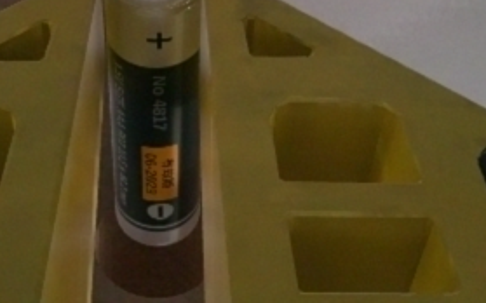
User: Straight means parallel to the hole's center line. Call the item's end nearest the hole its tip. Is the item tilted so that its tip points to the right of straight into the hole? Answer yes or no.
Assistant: yes
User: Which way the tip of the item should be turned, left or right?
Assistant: It should be turned to the left.
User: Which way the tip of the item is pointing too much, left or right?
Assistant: It points too much to the right.
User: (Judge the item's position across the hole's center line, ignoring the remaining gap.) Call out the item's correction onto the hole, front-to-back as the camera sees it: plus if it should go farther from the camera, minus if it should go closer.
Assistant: +2.0 mm
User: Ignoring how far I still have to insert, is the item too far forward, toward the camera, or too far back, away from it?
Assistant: It's too far forward.
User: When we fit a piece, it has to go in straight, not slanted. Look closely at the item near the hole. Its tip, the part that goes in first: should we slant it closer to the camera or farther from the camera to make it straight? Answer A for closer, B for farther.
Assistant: A
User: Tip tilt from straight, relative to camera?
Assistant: 4° away from the camera.
